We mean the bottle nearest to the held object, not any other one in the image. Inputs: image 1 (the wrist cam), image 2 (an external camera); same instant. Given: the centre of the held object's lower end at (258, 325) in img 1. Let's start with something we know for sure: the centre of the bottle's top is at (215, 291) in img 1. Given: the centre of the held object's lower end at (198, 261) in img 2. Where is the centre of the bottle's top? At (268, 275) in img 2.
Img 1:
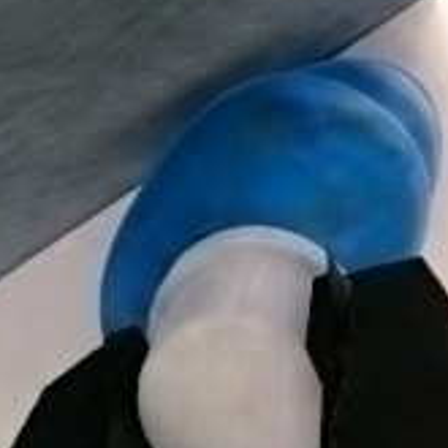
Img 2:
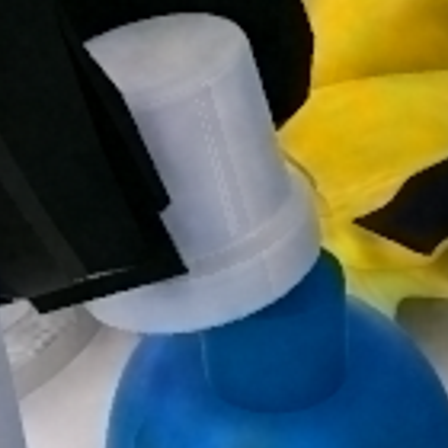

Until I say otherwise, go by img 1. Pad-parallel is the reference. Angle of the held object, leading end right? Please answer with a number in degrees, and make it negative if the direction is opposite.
-1

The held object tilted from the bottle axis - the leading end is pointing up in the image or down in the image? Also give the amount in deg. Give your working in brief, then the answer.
Leading end at (258, 325)
20 mm back along its center line: (237, 394)
If it were straight, that would be at (222, 370)
The difference has a component of 23.1 px down in the image
At about 9.52 px/mm, that's 23.1 / 9.52 = 2.4 mm
Its rear end leans asin(2.4 / 20) = 7° that way, so its leading end points up in the image
So: Up, 7 degrees

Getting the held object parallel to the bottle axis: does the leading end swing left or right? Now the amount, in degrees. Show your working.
Leading end at (258, 325)
20 mm back along its center line: (237, 394)
If it were straight, that would be at (222, 370)
The difference has a component of 14.9 px right
At about 9.49 px/mm, that's 14.9 / 9.49 = 1.6 mm
Its rear end leans asin(1.6 / 20) = 5° that way, so its leading end points left
So: Right, 5 degrees

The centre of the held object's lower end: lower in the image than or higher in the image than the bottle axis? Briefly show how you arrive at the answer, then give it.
Leading end at (258, 325), bottle at (215, 291)
Gap along the axis ≈ 3.4 mm
Pushed straight on, it lands at (263, 319)
Its miss has a component of 25.5 px down in the image
Scale that way ≈ 7.83 px/mm
Offset = 25.5 / 7.83 = 3.3 mm
So: Lower
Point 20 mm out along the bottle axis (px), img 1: (172, 328)
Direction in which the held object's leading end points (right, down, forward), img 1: [0.14, -0.19, 0.97]
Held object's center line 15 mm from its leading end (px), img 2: (162, 134)
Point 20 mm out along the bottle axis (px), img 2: (254, 105)
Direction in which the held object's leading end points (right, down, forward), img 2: [0.29, 0.83, 0.48]
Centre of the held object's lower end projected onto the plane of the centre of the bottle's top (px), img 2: (201, 288)

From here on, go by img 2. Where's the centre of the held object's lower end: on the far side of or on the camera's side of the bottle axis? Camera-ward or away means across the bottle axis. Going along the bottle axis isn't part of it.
Camera's side

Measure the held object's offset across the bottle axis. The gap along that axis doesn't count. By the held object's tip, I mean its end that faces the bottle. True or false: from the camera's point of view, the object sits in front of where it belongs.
True
